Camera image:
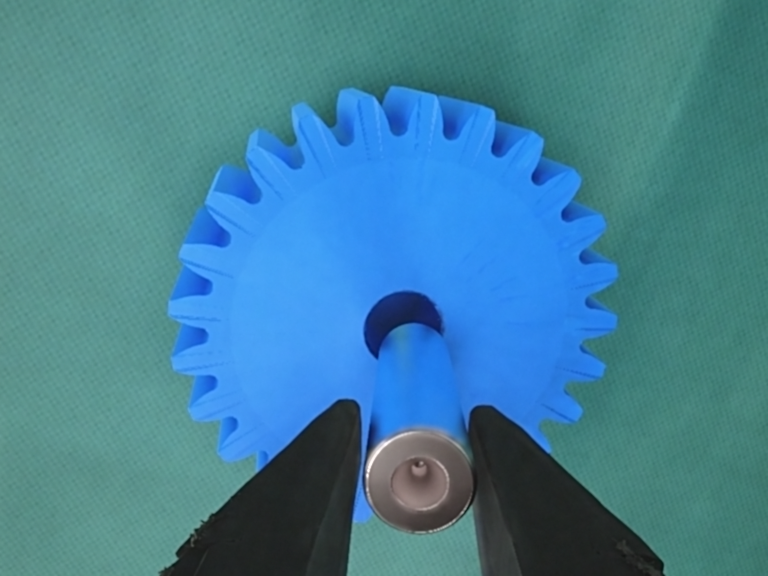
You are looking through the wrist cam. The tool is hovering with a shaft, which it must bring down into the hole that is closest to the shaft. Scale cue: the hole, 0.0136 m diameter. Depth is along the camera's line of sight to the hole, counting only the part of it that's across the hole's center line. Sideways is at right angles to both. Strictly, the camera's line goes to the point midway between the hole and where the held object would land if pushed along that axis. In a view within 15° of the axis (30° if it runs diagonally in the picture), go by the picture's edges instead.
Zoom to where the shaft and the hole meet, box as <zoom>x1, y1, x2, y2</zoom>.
<zoom>250, 190, 530, 470</zoom>
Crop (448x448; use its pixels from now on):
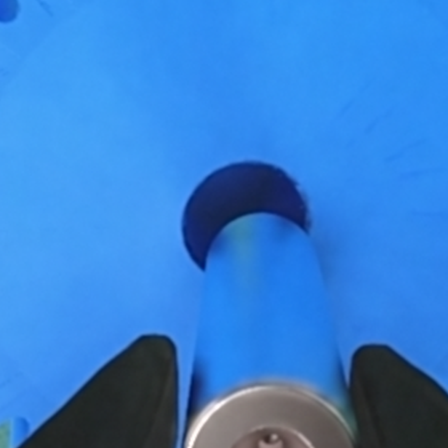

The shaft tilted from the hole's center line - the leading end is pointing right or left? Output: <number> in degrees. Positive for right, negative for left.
6

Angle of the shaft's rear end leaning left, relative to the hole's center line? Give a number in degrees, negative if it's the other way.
6

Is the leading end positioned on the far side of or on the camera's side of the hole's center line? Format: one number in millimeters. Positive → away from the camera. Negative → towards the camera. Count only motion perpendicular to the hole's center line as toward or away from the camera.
3.2

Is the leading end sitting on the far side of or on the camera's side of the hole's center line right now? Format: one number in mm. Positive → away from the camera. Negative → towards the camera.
3.2

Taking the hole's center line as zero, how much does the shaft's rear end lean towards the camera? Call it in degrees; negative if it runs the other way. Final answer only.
12

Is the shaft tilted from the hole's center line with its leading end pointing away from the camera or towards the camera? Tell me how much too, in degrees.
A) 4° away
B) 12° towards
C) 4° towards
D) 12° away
D

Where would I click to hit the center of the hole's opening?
(247, 223)

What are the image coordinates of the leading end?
(262, 266)

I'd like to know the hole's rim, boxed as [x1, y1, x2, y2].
[186, 165, 306, 279]

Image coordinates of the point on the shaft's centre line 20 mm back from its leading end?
(264, 324)

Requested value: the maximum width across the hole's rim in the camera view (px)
122

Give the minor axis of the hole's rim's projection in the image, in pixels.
112

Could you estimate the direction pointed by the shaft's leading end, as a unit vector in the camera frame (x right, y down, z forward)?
[0.03, -0.17, 0.99]

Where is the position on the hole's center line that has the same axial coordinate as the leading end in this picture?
(255, 240)

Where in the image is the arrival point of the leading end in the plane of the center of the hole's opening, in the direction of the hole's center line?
(253, 249)

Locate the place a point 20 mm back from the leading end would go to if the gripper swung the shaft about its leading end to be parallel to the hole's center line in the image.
(304, 353)

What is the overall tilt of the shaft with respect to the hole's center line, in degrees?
14
